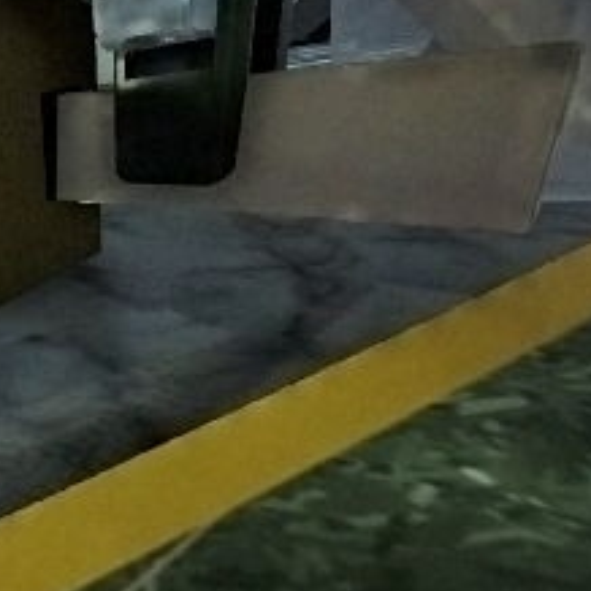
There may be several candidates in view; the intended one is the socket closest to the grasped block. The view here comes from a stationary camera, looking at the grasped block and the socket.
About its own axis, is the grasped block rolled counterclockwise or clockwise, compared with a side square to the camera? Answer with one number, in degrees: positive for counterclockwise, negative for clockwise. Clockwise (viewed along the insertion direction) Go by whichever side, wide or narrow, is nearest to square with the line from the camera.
5
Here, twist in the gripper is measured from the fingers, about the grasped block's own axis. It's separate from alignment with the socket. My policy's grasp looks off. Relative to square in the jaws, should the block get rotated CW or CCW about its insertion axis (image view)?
CCW
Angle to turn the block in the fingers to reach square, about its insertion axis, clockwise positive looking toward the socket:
-7°
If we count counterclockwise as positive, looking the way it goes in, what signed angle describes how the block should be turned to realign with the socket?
6°
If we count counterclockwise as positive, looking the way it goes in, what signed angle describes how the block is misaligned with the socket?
-6°
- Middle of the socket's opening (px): (63, 144)
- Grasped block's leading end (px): (71, 147)
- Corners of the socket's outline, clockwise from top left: (40, 93), (79, 83), (83, 188), (47, 204)
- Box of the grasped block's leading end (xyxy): [54, 91, 89, 202]
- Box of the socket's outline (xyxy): [40, 83, 83, 204]
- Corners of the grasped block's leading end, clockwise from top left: (55, 94), (89, 91), (85, 193), (54, 202)
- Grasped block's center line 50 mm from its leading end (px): (326, 142)
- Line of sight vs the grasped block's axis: 58 degrees
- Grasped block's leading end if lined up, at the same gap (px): (68, 144)
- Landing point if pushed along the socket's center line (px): (66, 147)
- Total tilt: 2 degrees
